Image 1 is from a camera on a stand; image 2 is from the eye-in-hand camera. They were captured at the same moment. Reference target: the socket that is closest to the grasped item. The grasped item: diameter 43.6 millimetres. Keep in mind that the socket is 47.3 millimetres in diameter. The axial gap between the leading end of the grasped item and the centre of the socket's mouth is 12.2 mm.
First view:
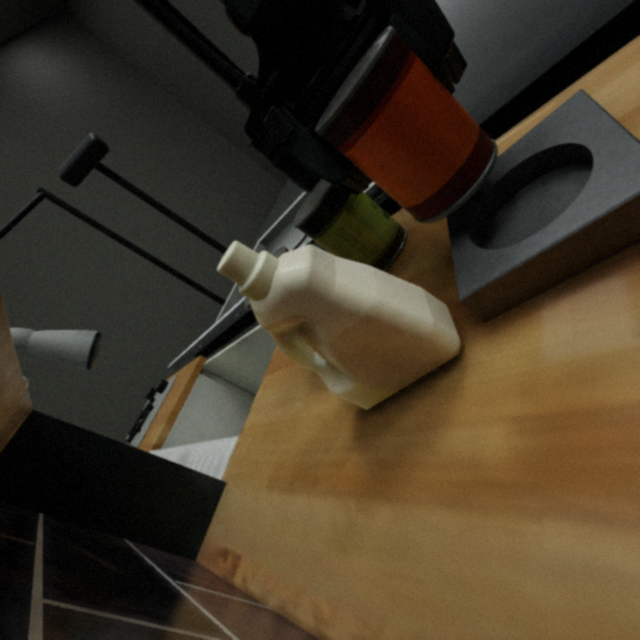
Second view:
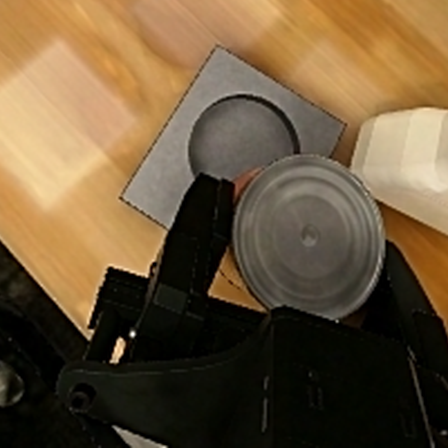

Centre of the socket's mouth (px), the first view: (522, 197)
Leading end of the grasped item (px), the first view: (453, 183)
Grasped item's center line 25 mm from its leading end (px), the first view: (414, 145)
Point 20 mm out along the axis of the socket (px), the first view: (490, 161)
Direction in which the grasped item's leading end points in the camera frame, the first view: [0.78, 0.51, 0.37]
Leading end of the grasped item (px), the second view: (263, 230)
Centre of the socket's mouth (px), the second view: (245, 150)
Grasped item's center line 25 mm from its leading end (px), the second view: (279, 232)
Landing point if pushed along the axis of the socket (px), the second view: (257, 229)
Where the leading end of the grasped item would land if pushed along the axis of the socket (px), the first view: (470, 200)
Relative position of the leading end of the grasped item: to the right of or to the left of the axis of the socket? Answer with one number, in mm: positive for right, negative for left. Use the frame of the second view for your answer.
4.6
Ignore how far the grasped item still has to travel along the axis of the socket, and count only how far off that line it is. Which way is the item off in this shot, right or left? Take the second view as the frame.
It's off to the right.
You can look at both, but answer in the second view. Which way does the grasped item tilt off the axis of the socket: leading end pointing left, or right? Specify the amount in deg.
0 degrees
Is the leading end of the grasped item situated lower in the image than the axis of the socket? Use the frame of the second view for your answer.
Yes
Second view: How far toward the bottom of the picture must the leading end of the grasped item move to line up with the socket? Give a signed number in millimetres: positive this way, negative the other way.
-30.1
